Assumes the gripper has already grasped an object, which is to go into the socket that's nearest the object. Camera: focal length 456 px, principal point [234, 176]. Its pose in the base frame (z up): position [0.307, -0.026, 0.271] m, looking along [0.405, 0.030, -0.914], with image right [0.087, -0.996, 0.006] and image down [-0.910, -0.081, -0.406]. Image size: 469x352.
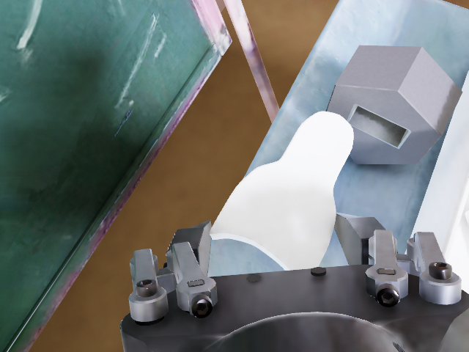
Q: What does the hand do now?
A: Swing the object's back end 8° toward the camera, pivoting on its leading end. Shift the object 20.3 mm right and 0.8 mm away from the camera. Then guide it straight in.

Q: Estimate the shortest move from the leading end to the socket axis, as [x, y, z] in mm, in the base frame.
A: [-8.9, -18.2, -1.4]

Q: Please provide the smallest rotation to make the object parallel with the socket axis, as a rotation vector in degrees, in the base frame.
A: [4, 7, 0]

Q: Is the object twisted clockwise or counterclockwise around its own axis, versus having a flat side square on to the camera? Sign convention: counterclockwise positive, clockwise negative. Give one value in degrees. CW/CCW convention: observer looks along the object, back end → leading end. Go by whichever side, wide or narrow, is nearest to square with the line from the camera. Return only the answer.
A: 4

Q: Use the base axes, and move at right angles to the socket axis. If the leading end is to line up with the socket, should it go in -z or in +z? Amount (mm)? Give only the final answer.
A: -z, 1.4 mm

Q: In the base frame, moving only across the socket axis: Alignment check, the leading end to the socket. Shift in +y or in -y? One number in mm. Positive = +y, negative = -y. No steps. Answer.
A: -18.2
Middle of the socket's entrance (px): [377, 126]
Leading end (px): [336, 120]
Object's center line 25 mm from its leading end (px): [314, 158]
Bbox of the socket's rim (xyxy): [348, 104, 409, 147]
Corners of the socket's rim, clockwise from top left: [356, 104], [409, 130], [397, 147], [348, 123]
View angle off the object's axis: 65°
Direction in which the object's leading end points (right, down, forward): [0.52, -0.83, 0.22]
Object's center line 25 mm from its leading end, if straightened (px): [315, 156]
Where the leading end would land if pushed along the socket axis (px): [343, 108]
